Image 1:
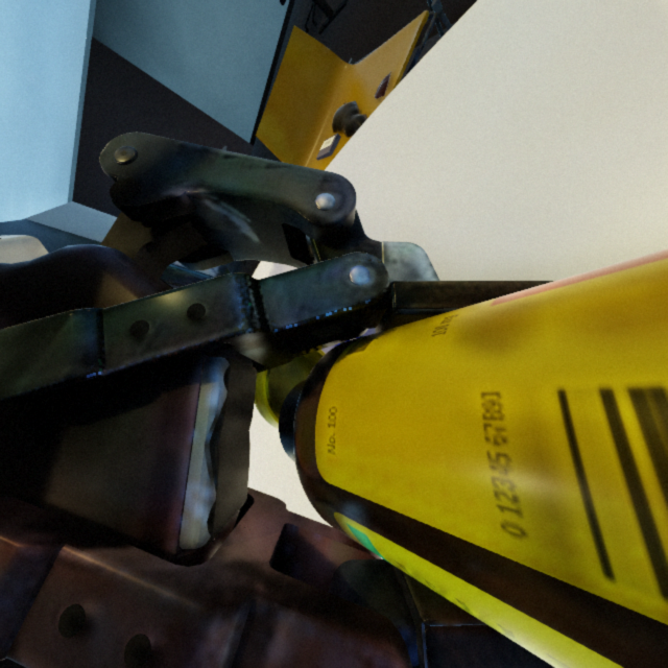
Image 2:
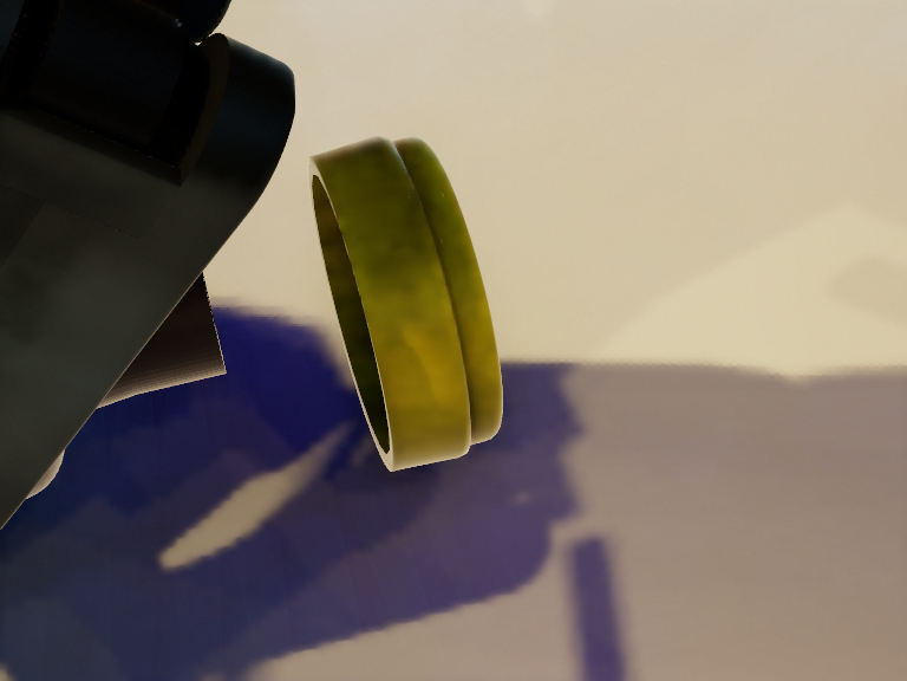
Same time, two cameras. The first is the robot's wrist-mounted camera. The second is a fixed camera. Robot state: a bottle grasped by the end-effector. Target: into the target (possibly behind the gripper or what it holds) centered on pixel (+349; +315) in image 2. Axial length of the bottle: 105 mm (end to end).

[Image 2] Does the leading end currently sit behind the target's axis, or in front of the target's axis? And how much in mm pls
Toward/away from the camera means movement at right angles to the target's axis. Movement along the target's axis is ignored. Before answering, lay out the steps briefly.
Image 2: leading end at [198, 253], target at [349, 315]
Image 1: leading end at [317, 420], target at [304, 384]
Let g be the gap along the axis, d the offset away from image 2's camera, and s the offset downward in image 2
s ≈ -11.8 mm
In image 2 it looks 16.3 mm out along the axis: 1.0 g + 0.09 d = 16.3
In image 1 it looks 13.4 mm across the axis (down is positive): 0.91 d - 0.42 s = 13.4
Solving: g = 15.5 mm, d = 9.3 mm
=> 9.3 mm behind

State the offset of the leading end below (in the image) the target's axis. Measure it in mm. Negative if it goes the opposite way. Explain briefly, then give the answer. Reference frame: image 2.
Leading end at [198, 253], target at [349, 315]
Gap along the axis ≈ 15.5 mm
Pushed straight in, it lands at [319, 223]
Its miss has a component of 96.3 px toward the top of the picture
Scale that way ≈ 8.14 px/mm
Offset = 96.3 / 8.14 = 11.8 mm
=> -11.8

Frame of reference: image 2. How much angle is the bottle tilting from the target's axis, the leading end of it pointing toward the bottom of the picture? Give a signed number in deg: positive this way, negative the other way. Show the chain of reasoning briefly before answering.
Leading end at [198, 253]
10 mm back along its center line: [118, 271]
If it were straight, that would be at [118, 273]
The difference has a component of 2.1 px toward the top of the picture
At about 8.14 px/mm, that's 2.1 / 8.14 = 0.3 mm
Its back end leans asin(0.3 / 10) = 2° that way, so its leading end points toward the bottom of the picture
=> 2

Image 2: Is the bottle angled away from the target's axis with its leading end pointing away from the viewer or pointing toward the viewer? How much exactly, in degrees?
1° toward
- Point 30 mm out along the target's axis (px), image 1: [351, 377]
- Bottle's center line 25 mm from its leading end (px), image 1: [367, 425]
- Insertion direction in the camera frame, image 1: [-0.64, 0.24, 0.73]
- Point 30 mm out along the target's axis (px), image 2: [103, 378]
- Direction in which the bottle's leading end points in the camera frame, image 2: [0.96, -0.23, 0.14]
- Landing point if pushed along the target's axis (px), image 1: [295, 419]

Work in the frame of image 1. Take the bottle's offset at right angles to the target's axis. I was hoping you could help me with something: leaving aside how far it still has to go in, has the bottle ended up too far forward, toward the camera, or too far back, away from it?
forward

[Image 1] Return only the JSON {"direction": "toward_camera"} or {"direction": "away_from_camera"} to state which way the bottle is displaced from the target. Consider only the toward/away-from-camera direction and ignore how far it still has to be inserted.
{"direction": "toward_camera"}
